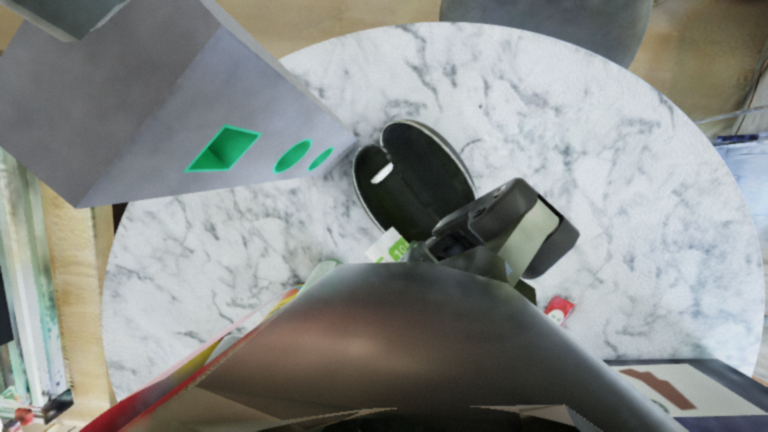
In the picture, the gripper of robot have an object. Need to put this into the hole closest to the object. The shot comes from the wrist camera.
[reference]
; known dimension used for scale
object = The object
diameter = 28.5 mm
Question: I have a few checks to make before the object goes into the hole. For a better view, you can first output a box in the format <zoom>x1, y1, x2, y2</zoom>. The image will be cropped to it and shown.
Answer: <zoom>250, 80, 440, 270</zoom>
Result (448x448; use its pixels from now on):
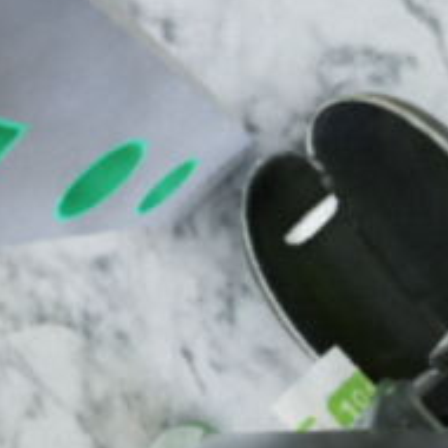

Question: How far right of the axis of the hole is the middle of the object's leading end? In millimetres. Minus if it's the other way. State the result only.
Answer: +3.0

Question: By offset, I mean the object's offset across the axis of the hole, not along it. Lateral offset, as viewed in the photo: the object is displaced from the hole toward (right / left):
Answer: Right
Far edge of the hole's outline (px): [112, 191]
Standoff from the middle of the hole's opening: 82.8 mm
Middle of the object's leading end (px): [303, 376]
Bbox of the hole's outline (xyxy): [59, 143, 142, 216]
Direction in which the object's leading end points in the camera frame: [-0.69, -0.72, 0.08]
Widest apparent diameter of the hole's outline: 106 px
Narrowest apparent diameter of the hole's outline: 32 px

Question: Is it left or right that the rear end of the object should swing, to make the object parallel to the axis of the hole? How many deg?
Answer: Right, 1°
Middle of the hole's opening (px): [102, 180]
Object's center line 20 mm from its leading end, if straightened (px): [345, 420]

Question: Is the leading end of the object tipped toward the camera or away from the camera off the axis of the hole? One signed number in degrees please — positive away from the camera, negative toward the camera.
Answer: +13
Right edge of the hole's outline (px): [141, 146]
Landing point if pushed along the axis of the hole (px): [111, 175]
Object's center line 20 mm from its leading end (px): [347, 423]
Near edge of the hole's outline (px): [89, 168]

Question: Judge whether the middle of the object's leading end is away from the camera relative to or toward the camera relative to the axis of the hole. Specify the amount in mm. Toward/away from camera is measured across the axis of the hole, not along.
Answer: Unclear from this view: somewhere between 0.0 mm and 9.0 mm away. I'd look again from closer, or from another side.
